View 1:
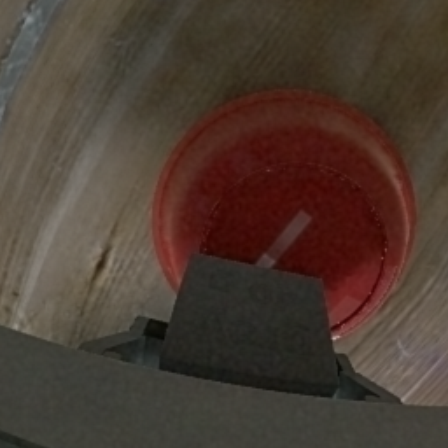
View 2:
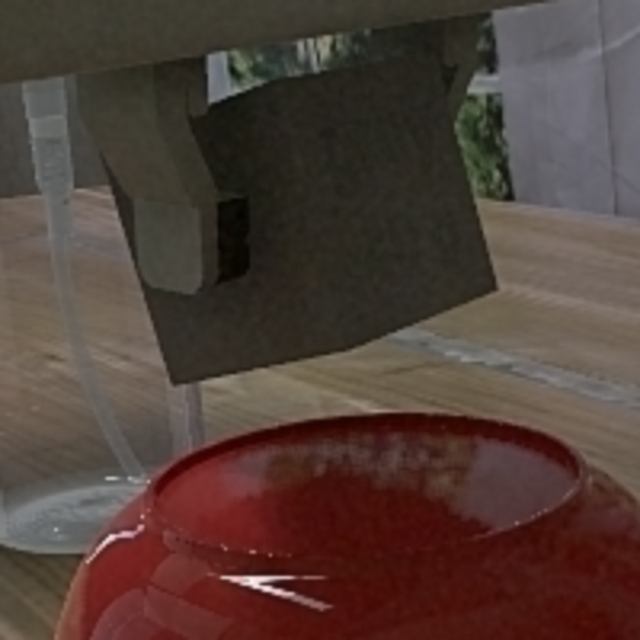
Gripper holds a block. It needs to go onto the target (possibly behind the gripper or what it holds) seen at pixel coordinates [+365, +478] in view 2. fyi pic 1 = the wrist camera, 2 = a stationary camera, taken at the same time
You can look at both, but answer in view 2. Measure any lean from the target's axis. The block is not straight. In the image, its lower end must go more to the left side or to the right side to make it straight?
left

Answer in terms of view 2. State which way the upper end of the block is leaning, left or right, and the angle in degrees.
Left, 12.1 degrees

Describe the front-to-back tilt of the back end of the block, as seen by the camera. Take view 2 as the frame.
Leaning away from the camera

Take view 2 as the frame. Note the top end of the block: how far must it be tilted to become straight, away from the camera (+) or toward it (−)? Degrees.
-8.3°

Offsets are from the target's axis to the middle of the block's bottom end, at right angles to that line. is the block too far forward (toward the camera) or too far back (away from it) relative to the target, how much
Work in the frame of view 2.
too far back, 28.9 mm

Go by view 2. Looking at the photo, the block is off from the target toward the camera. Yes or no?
No

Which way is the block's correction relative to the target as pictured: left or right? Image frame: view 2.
Right

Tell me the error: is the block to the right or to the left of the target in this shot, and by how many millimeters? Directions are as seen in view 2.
To the left, 4.1 millimeters
